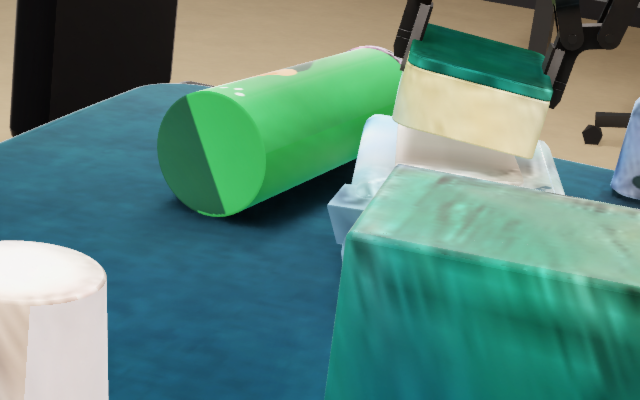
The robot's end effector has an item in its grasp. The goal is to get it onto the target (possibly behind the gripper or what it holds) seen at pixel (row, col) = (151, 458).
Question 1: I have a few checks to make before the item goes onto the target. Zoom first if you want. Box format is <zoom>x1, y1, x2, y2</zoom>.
<zoom>340, 0, 580, 240</zoom>
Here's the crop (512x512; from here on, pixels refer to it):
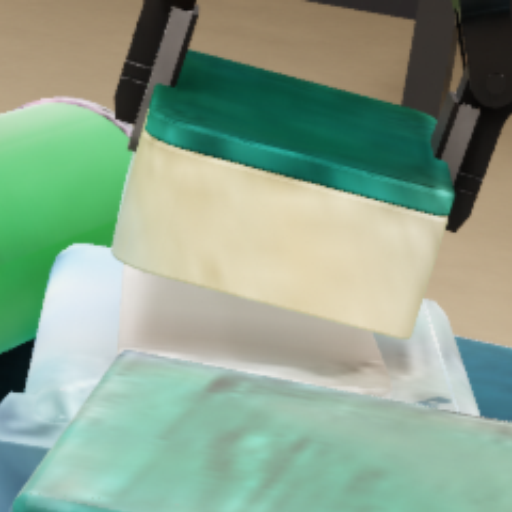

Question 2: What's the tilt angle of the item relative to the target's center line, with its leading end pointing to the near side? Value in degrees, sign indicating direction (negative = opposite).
+1.3

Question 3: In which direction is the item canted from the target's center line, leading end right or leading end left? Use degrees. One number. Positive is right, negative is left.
-7.3

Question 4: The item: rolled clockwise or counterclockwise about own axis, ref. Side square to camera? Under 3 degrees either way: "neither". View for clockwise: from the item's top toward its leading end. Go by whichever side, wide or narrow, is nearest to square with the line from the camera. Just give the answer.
counterclockwise

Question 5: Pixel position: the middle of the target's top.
(251, 323)

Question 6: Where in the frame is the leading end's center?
(261, 253)

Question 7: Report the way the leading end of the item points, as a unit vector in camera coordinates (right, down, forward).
[-0.25, 0.92, 0.30]

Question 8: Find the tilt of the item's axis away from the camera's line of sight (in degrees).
77.4 degrees

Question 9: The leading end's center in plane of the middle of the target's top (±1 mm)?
no

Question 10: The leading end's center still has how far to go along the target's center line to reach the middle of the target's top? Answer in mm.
18.2 mm

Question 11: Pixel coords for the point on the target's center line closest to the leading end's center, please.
(262, 254)

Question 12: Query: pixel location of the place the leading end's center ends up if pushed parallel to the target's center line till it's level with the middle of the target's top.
(250, 322)

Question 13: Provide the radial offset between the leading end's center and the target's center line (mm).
0.4 mm
